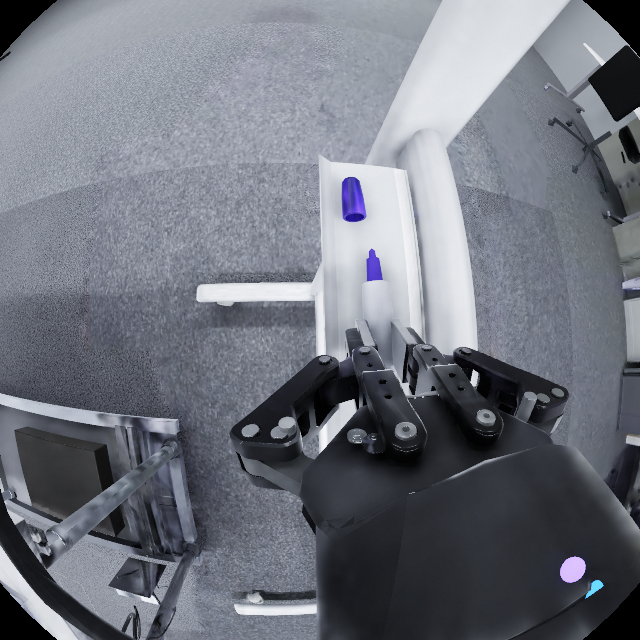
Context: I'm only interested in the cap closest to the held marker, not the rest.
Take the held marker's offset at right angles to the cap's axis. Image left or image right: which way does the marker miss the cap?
Image right

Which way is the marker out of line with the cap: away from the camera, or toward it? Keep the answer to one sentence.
It is out of line away from the camera.

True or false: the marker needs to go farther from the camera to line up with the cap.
False

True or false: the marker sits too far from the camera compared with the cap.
True
